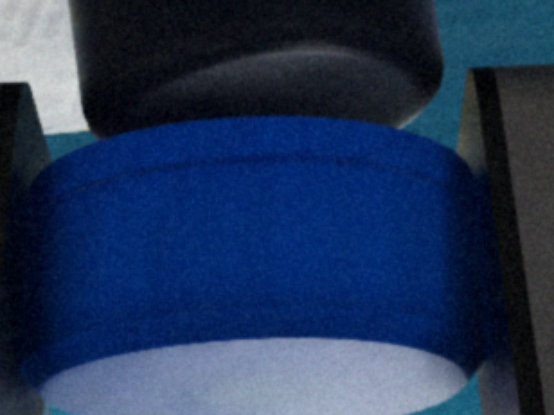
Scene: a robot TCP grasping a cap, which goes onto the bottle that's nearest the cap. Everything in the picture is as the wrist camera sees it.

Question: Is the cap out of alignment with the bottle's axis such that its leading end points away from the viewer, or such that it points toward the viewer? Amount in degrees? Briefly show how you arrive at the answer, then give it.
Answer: Leading end at x=250, y=192
10 mm back along its center line: x=255, y=323
If it were straight, that would be at x=267, y=322
The difference has a component of 0.5 px toward the viewer
At about 3.48 px/mm, that's 0.5 / 3.48 = 0.1 mm
Its rear end leans asin(0.1 / 10) = 1° that way, so its leading end points away from the viewer
Final answer: 1° away

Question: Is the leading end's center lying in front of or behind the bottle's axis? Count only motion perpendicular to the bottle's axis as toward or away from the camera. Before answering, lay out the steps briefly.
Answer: Leading end at x=250, y=192, bottle at x=268, y=115
Gap along the axis ≈ 3.7 mm
Pushed straight on, it lands at x=244, y=147
Its miss has a component of 27.6 px away from the viewer
Scale that way ≈ 4.63 px/mm
Offset = 27.6 / 4.63 = 6.0 mm
Final answer: behind

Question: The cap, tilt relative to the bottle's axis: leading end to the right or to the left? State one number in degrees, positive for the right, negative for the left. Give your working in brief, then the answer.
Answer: Leading end at x=250, y=192
10 mm back along its center line: x=255, y=323
If it were straight, that would be at x=267, y=322
The difference has a component of 12.3 px to the left
At about 13.44 px/mm, that's 12.3 / 13.44 = 0.9 mm
Its rear end leans asin(0.9 / 10) = 5° that way, so its leading end points to the right
Final answer: 5
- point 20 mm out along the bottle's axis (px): x=307, y=387
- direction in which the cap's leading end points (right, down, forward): [-0.02, -0.84, 0.55]
